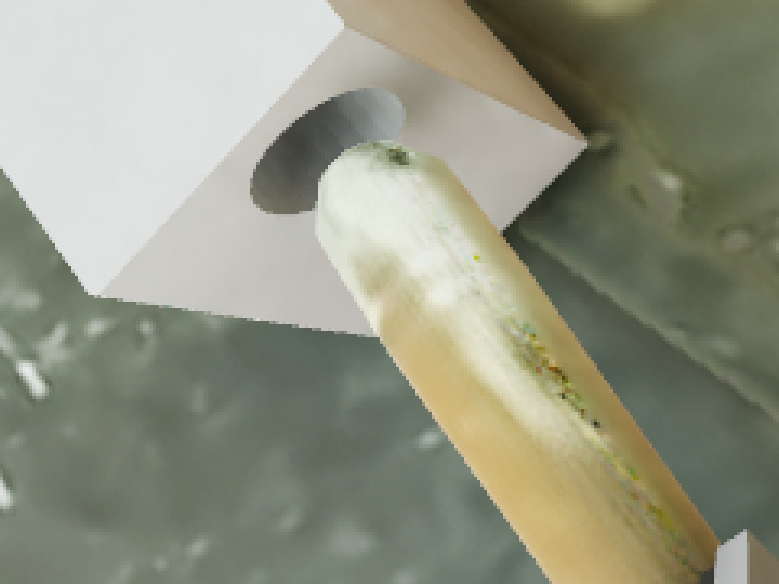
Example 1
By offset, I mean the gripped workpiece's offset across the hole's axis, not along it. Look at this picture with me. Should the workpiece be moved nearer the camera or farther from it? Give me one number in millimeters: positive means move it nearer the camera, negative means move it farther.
-2.0 mm
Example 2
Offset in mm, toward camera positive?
2.0 mm
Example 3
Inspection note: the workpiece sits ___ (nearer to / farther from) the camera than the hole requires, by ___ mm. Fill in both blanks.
Nearer to, 2.0 mm
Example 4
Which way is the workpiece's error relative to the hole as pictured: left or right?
Right
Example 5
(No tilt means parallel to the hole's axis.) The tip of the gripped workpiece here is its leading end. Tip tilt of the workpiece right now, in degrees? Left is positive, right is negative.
-3.7°
